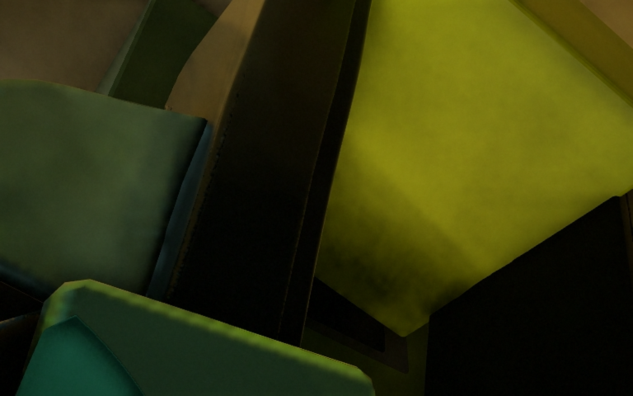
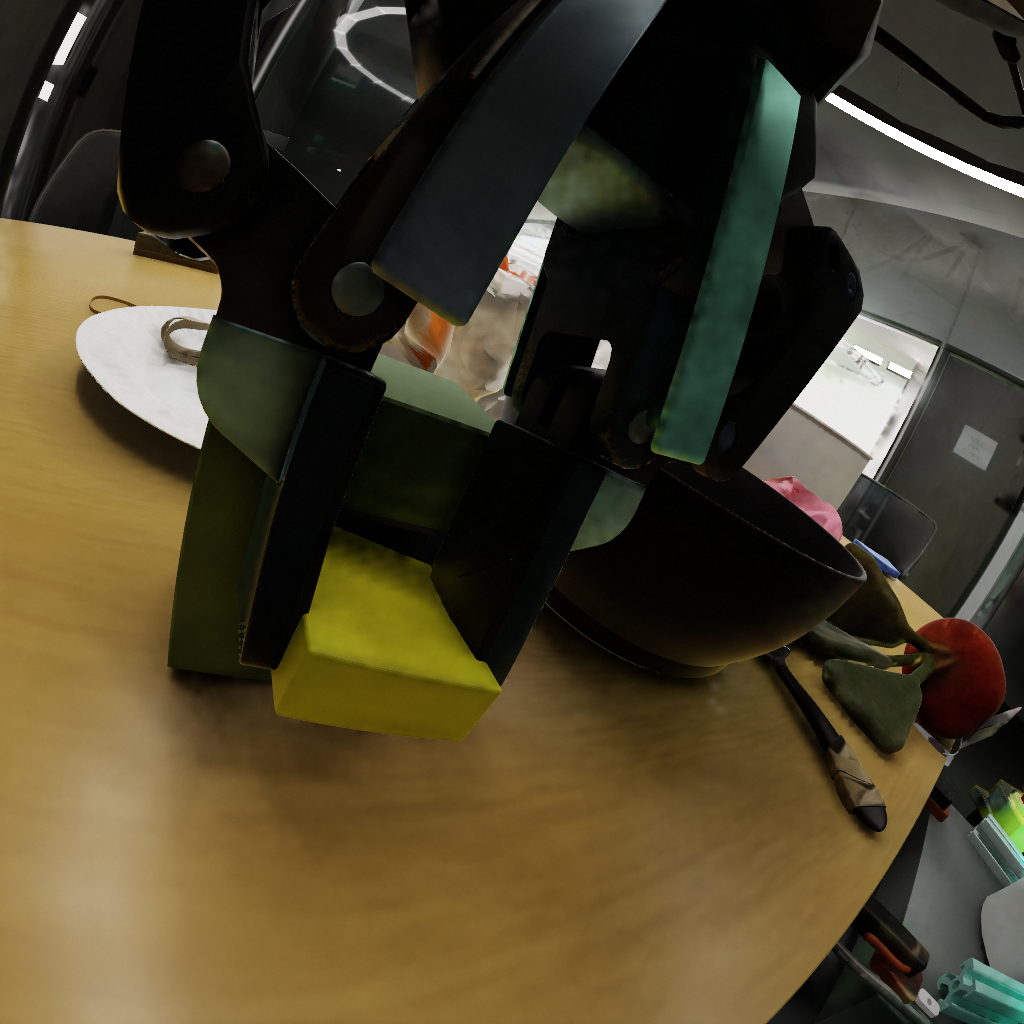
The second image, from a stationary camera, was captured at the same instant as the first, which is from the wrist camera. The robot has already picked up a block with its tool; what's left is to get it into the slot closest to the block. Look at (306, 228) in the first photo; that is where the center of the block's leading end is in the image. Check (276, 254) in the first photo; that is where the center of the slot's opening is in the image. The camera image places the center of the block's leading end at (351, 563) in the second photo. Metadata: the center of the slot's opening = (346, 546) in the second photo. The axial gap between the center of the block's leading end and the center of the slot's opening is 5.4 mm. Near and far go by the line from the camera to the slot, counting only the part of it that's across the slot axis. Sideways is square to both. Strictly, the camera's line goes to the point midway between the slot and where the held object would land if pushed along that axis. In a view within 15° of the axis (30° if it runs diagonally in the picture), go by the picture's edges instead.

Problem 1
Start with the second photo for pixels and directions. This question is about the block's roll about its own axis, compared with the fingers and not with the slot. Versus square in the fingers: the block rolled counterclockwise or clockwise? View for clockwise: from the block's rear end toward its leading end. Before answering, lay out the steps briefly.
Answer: Across its leading end, its midline runs from (278, 534) to (416, 587)
Square in the fingers, that would run from (273, 545) to (421, 578)
So it's rolled about 9° clockwise
=> Clockwise
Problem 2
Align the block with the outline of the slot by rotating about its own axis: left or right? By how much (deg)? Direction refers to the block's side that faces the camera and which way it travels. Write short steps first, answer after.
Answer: Across its leading end, its midline runs from (278, 534) to (416, 587)
Matched to the slot, that would run from (273, 547) to (422, 576)
So it's rolled about 10° right
=> 10° left
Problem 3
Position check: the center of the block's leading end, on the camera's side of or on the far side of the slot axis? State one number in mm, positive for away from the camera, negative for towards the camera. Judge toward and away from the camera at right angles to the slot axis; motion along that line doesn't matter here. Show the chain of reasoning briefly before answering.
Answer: The second photo: leading end at (351, 563), slot at (346, 546)
The first photo: leading end at (306, 228), slot at (276, 254)
Let g be the gap along the axis, d the offset away from the second photo's camera, and s the offset to the right in the second photo
s ≈ 0.0 mm
In the second photo it looks 2.9 mm out along the axis: 0.6 g + 0.8 d = 2.9
In the first photo it looks 0.4 mm across the axis (right is positive): -0.83 d - 0.56 s = 0.4
Solving: g = 5.5 mm, d = -0.5 mm
=> -0.5
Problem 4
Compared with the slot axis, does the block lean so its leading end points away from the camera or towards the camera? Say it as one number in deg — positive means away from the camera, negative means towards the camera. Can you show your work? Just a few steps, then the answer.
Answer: Leading end at (351, 563)
30 mm back along its center line: (392, 691)
If it were straight, that would be at (391, 701)
The difference has a component of 9.2 px towards the camera
At about 4.55 px/mm, that's 9.2 / 4.55 = 2.0 mm
Its rear end leans asin(2.0 / 30) = 4° that way, so its leading end points away from the camera
=> 4
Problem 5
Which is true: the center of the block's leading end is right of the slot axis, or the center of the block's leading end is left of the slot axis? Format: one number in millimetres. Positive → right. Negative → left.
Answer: 0.0
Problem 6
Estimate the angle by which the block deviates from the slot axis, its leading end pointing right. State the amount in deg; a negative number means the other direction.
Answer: -1
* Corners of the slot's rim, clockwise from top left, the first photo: (165, 153), (382, 269), (385, 354), (139, 234)
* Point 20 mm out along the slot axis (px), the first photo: (395, 131)
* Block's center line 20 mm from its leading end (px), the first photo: (440, 106)
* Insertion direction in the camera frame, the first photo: [-0.58, 0.60, 0.55]
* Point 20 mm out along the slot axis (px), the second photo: (367, 623)
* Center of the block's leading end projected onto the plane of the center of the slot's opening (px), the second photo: (346, 545)
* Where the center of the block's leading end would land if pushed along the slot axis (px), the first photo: (277, 257)
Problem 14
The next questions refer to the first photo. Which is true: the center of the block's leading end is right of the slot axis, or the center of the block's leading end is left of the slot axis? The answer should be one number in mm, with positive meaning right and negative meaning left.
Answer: 0.4
